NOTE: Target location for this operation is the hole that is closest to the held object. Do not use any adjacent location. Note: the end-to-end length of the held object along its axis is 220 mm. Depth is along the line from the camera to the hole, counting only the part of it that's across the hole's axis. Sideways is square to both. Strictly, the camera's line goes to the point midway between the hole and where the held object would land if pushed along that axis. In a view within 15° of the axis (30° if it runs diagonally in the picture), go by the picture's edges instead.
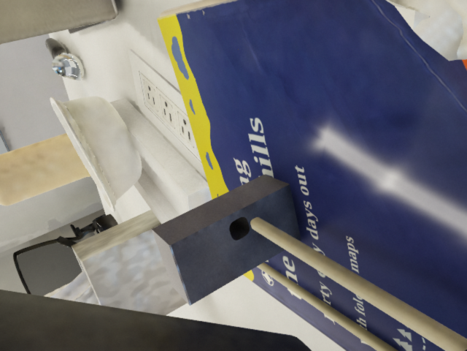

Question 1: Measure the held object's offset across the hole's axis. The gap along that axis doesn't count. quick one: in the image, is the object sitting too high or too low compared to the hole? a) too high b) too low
a
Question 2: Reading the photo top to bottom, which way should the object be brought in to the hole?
Toward the bottom
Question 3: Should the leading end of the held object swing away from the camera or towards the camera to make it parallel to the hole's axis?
Towards
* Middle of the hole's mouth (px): (239, 228)
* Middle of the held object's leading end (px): (255, 223)
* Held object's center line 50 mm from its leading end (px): (325, 265)
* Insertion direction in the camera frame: [-0.51, -0.22, 0.83]
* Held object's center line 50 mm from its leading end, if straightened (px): (335, 268)
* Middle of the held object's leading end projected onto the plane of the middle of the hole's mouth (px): (245, 217)
